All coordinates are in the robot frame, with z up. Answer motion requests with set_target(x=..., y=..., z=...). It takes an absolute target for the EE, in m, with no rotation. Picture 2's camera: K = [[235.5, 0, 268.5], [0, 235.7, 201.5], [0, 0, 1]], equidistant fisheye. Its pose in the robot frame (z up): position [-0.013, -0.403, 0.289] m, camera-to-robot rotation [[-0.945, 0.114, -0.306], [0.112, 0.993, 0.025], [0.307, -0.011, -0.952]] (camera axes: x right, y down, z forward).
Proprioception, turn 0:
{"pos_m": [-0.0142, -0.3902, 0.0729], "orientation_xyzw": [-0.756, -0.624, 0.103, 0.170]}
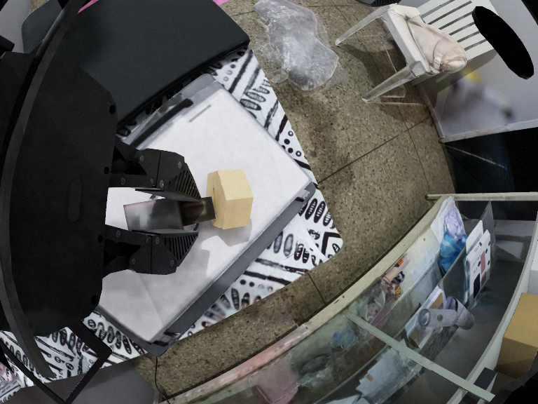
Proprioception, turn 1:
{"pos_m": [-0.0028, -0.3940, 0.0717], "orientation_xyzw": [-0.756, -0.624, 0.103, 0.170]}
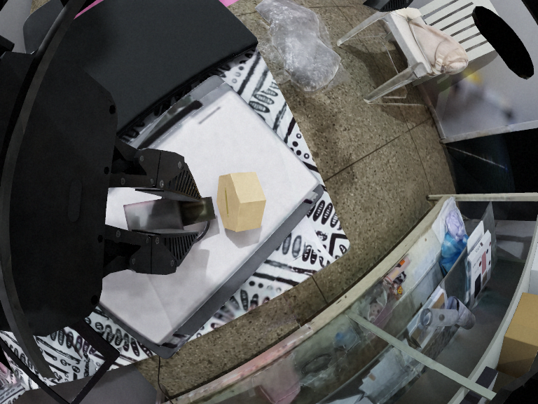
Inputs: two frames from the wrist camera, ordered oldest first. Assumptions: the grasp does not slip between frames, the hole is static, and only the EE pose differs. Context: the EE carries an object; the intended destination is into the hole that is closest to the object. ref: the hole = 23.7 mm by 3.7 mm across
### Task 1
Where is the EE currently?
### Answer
[-0.0028, -0.3940, 0.0717]

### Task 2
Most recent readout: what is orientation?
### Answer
[-0.756, -0.624, 0.103, 0.170]
